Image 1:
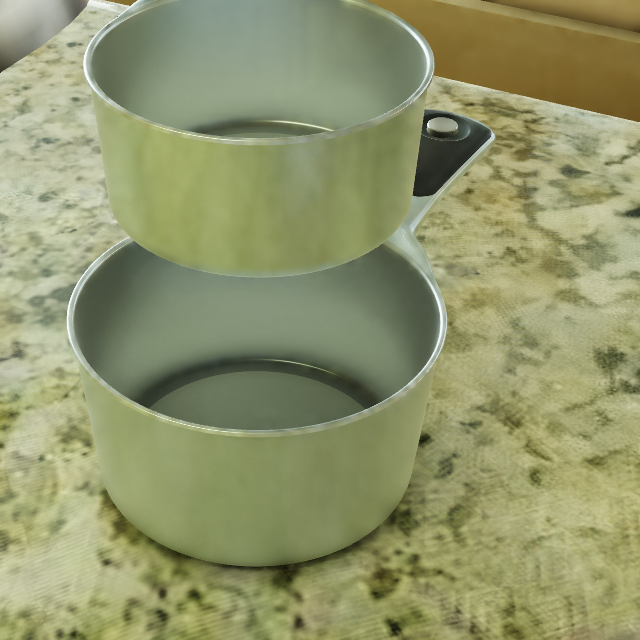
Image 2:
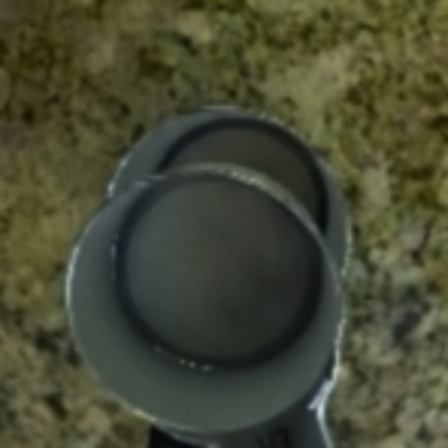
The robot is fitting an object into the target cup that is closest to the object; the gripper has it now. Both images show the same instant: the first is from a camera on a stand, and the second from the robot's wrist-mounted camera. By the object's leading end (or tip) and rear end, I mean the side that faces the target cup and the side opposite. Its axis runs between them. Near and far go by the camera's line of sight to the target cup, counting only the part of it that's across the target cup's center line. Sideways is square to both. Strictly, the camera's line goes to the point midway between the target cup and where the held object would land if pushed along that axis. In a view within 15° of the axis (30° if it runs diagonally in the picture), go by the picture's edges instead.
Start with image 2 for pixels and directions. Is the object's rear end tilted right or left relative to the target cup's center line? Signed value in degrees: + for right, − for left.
1

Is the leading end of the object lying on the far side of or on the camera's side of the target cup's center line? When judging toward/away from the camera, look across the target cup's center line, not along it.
far side
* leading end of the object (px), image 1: [260, 196]
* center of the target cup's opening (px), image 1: [258, 308]
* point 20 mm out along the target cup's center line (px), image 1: [258, 235]
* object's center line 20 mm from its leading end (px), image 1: [260, 116]
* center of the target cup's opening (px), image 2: [222, 234]
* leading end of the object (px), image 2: [216, 272]
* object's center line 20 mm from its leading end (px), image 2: [206, 293]
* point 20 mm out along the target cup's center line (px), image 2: [214, 249]
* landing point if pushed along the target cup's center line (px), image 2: [226, 249]
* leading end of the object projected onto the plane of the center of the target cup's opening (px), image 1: [260, 294]
